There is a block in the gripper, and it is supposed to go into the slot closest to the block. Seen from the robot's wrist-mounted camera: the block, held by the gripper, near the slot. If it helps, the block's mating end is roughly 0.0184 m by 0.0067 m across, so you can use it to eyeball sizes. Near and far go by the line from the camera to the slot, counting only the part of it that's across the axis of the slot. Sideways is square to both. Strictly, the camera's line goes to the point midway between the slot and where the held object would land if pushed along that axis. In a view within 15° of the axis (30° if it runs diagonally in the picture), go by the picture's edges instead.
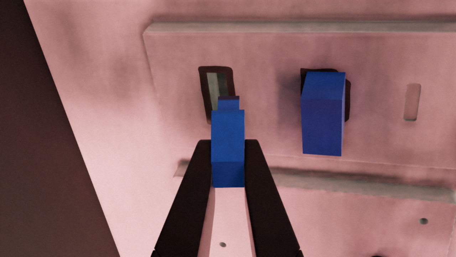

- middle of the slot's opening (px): (219, 96)
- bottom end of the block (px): (230, 120)
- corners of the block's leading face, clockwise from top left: (218, 96), (239, 95), (241, 142), (221, 142)
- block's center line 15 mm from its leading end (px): (229, 149)
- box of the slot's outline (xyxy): [205, 72, 232, 119]
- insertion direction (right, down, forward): [0.27, -0.58, 0.77]
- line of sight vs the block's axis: 35.9 degrees
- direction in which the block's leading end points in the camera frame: [0.02, -0.60, 0.80]
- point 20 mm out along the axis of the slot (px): (201, 129)
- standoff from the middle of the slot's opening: 17 mm
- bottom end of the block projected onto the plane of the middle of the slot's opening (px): (242, 93)
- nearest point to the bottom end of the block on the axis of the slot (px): (204, 123)
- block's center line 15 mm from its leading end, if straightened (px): (216, 148)

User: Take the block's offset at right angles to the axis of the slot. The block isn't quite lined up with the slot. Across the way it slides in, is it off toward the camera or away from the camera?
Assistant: toward

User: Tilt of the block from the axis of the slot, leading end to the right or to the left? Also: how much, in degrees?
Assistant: 13.2 degrees left

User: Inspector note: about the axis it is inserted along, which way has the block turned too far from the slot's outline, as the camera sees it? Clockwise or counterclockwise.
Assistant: clockwise
